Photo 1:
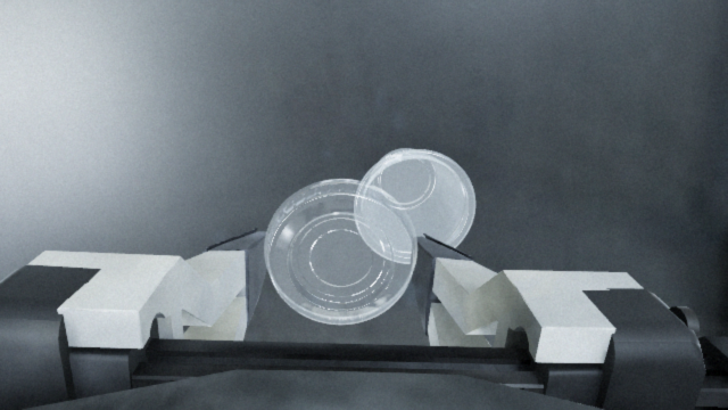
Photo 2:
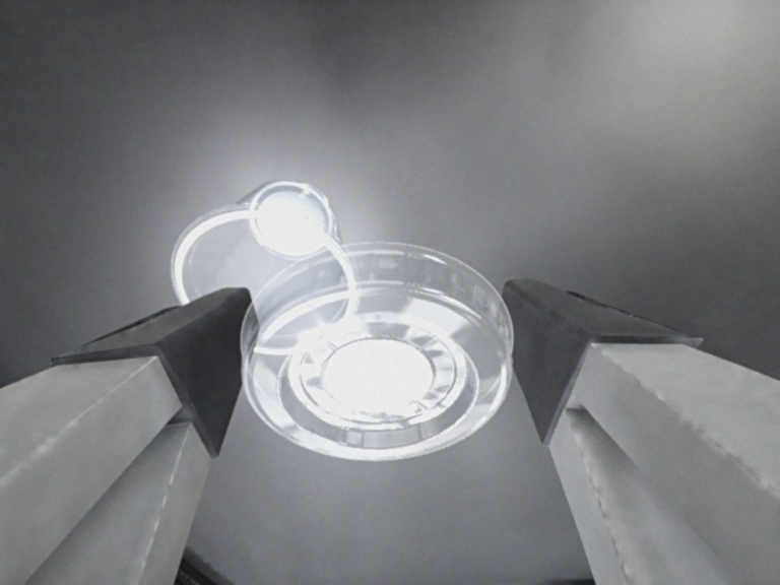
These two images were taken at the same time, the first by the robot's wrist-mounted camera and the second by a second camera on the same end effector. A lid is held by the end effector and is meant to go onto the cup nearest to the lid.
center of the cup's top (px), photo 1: (415, 210)
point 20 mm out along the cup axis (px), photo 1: (423, 233)
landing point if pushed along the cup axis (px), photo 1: (341, 219)
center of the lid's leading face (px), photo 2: (378, 357)
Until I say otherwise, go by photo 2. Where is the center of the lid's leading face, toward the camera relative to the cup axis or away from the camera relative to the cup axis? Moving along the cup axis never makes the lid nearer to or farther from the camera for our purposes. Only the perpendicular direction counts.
toward
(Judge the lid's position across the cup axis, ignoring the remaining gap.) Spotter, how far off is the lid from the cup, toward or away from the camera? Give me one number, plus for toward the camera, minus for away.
+10.9 mm
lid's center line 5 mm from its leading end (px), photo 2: (378, 379)
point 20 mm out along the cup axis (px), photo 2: (246, 354)
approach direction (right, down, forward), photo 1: [-0.03, -0.35, 0.94]
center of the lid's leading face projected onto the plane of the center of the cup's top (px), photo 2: (377, 272)
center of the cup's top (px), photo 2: (267, 292)
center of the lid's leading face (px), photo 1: (341, 252)
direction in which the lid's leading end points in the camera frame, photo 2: [-0.03, -0.61, 0.79]
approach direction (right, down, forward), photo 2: [-0.03, -0.61, 0.79]
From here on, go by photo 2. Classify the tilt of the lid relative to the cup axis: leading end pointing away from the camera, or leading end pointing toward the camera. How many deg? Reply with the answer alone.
0 degrees
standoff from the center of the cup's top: 26.4 mm
